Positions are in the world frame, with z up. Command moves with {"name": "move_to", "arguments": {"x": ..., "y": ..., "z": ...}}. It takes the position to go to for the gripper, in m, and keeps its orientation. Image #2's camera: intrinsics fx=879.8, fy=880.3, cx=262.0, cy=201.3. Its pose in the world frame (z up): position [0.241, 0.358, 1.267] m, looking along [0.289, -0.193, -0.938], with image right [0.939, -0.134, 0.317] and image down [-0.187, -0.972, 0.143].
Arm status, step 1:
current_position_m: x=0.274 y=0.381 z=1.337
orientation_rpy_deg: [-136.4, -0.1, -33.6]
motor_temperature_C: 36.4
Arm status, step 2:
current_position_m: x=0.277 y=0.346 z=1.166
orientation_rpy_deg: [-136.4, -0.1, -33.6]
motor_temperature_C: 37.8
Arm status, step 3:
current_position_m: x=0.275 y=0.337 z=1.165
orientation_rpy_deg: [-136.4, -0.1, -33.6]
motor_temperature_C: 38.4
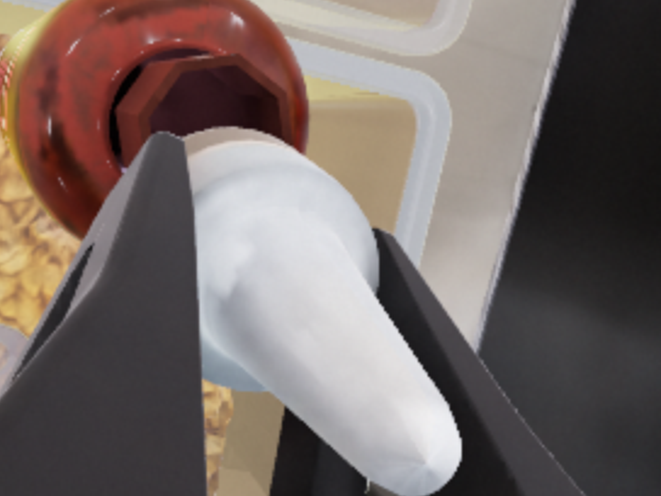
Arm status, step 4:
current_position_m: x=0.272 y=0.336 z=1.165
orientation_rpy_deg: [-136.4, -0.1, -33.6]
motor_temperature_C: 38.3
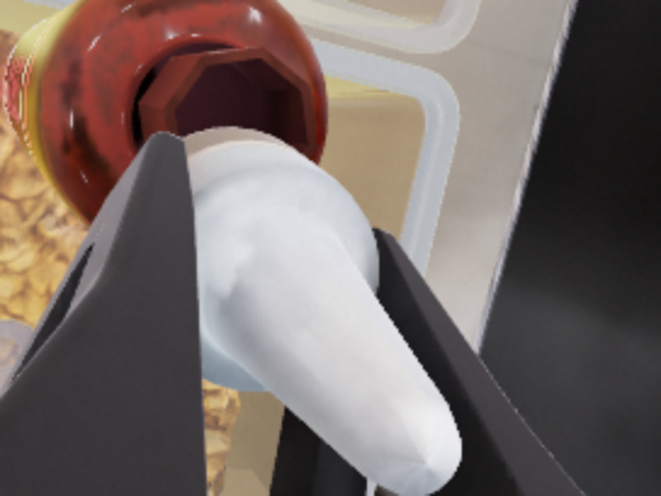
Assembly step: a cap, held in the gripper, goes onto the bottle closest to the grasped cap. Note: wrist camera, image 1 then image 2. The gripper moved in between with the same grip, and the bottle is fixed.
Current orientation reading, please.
[-136.4, -0.1, -33.6]

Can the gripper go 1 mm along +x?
{"name": "move_to", "arguments": {"x": 0.273, "y": 0.336, "z": 1.165}}
